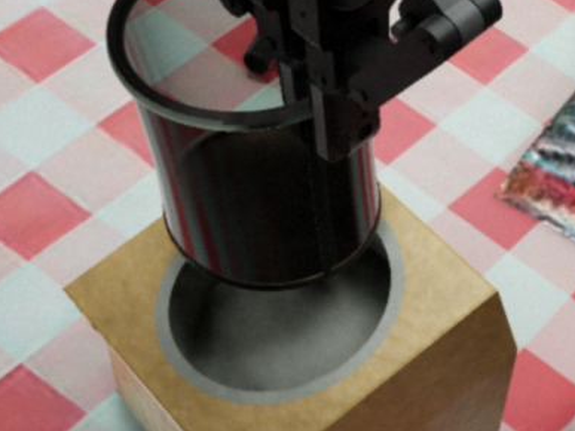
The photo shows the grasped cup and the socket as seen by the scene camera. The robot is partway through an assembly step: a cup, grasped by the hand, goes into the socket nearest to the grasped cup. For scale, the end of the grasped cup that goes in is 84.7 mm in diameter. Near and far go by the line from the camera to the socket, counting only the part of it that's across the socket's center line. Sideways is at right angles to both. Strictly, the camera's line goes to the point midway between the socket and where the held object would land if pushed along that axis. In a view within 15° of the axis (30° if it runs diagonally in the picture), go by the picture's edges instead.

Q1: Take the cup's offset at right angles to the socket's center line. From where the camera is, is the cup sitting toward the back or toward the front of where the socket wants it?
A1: back

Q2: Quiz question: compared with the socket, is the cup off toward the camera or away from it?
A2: Away from it

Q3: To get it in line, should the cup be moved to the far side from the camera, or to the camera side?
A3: To the camera side, 30.6 mm.

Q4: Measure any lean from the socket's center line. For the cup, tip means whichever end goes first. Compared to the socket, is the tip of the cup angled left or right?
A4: Left.

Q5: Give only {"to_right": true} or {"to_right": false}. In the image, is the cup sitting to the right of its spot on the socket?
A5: {"to_right": true}
